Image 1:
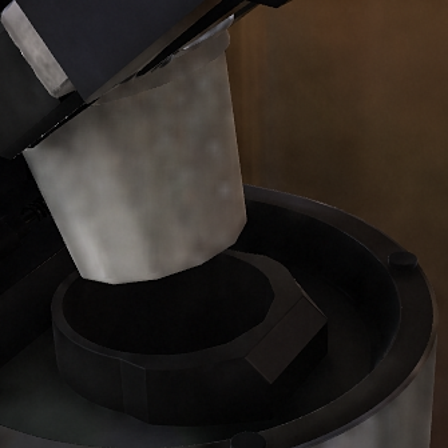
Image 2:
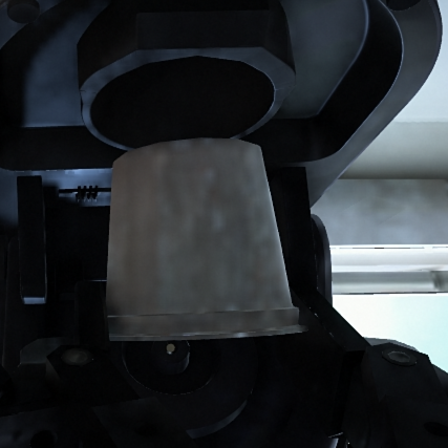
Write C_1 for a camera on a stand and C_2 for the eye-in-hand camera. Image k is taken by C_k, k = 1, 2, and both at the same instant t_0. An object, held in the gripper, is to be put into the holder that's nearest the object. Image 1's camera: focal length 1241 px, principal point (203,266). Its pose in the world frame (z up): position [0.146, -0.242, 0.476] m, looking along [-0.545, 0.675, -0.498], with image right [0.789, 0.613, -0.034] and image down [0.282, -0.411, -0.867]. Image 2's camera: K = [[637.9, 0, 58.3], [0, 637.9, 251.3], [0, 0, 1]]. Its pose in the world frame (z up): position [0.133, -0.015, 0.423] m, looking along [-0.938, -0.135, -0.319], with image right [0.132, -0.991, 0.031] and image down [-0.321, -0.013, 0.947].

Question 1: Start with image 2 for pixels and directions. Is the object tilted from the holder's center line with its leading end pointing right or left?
right
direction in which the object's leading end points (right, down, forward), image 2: [-0.05, -0.99, 0.09]
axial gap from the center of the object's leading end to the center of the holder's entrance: 13.3 mm
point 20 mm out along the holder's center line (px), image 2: (187,179)

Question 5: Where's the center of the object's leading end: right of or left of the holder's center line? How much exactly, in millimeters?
right, 0.2 mm
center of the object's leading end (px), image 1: (160,245)
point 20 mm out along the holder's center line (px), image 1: (163,217)
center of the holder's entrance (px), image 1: (168,298)
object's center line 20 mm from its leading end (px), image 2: (191,235)

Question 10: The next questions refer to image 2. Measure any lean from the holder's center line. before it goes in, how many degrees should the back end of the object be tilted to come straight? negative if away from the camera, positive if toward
+13°

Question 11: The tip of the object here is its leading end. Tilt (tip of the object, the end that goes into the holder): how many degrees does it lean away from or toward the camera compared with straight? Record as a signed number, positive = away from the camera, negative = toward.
-13°
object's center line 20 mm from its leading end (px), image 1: (135,158)
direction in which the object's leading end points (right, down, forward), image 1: [0.24, 0.89, 0.39]
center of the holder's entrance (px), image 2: (180,108)
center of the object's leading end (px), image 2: (186,156)

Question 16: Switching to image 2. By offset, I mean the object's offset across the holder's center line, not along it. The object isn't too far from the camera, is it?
Yes, it is.

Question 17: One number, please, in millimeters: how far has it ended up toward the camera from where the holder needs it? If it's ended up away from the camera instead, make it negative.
-0.9 mm
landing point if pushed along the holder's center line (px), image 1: (164,298)
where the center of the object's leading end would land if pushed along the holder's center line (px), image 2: (181,110)

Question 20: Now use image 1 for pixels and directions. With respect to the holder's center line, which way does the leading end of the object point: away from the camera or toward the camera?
toward

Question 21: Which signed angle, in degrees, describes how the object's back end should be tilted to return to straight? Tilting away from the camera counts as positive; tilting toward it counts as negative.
-7°
